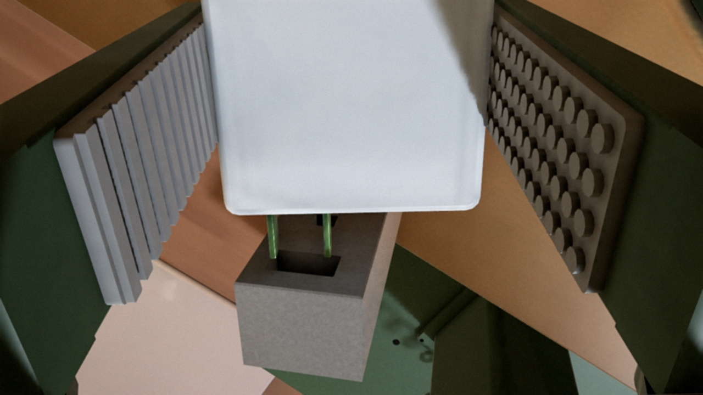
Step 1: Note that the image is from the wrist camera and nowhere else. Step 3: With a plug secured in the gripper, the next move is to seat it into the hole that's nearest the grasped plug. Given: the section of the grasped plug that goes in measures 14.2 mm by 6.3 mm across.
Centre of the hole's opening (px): (303, 262)
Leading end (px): (301, 252)
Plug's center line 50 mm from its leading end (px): (288, 33)
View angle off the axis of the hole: 57 degrees
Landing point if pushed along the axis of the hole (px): (302, 267)
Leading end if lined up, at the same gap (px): (302, 247)
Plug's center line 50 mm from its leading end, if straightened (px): (289, 36)

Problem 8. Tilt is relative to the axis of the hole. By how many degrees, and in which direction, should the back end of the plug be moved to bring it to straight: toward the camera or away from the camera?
5°, toward the camera

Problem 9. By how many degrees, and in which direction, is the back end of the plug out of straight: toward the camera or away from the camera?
5°, away from the camera

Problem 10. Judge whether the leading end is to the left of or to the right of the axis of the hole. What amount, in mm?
Left, 0.4 mm

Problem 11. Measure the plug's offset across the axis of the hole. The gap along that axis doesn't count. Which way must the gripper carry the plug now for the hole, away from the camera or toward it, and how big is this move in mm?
Away from the camera, 2.0 mm.

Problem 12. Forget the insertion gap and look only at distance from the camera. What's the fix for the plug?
Move it away from the camera.

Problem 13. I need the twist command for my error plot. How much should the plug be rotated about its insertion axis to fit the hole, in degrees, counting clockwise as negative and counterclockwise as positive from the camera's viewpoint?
-12°

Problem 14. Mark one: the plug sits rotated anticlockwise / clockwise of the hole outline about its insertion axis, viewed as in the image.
anticlockwise

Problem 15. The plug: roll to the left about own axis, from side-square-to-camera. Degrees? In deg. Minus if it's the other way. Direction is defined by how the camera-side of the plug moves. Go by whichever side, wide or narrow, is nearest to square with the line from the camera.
6
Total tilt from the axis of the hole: 5 degrees
